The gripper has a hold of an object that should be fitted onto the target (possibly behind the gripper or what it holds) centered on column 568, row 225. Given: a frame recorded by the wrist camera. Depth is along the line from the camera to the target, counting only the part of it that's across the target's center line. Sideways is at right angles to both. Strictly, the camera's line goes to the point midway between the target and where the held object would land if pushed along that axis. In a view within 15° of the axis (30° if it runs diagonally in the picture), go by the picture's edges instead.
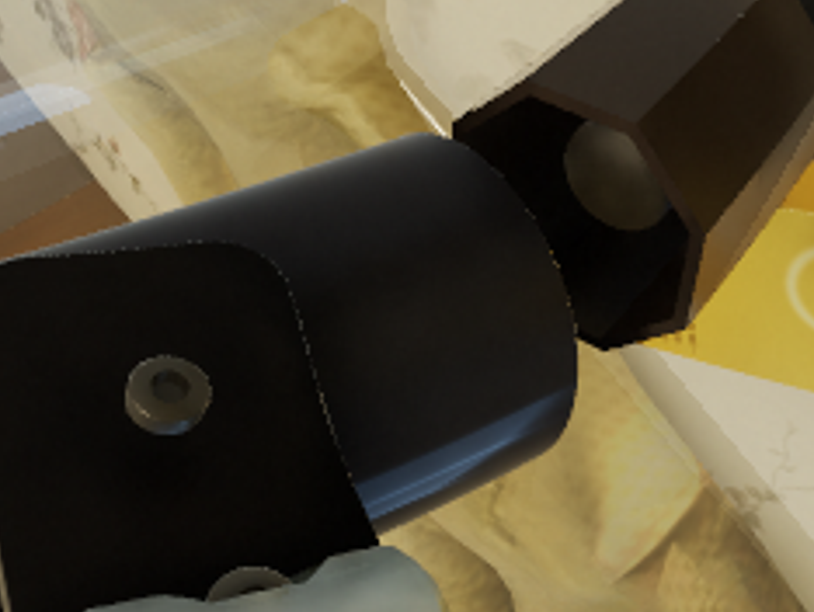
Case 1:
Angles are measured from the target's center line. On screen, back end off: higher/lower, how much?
Higher, 16°
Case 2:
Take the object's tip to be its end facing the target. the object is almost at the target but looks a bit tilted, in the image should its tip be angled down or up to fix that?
its tip should be angled up.
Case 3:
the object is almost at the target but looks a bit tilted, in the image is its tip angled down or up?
its tip is angled down.
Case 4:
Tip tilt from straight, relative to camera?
2° toward the camera.
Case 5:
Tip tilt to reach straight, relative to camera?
2° away from the camera.
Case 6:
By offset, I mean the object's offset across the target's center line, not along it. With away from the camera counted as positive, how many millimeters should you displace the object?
-13.5 mm
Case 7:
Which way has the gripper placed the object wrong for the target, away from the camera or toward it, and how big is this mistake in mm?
Away from the camera, 13.5 mm.
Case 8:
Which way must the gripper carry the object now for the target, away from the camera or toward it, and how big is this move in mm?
Toward the camera, 13.5 mm.
